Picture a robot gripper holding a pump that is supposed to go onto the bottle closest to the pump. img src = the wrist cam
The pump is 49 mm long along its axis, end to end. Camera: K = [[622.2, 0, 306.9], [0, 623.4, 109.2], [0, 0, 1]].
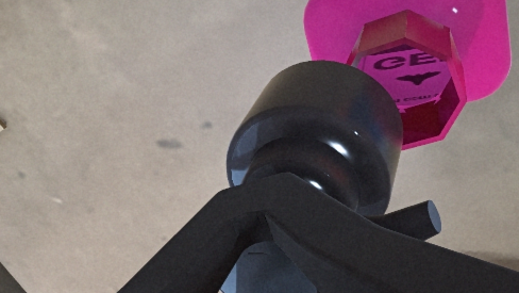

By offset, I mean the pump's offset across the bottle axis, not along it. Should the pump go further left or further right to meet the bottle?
right

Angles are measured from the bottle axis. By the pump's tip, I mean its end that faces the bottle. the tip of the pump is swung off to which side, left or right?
right

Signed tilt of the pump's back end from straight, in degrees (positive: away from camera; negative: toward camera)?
+3°

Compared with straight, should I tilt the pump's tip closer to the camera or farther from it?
Farther from the camera.

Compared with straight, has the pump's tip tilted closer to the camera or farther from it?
Closer to the camera.

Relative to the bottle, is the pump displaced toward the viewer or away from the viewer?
Away from the viewer

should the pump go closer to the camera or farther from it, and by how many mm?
closer to the camera, 8.6 mm

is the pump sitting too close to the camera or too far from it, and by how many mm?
too far from the camera, 8.6 mm
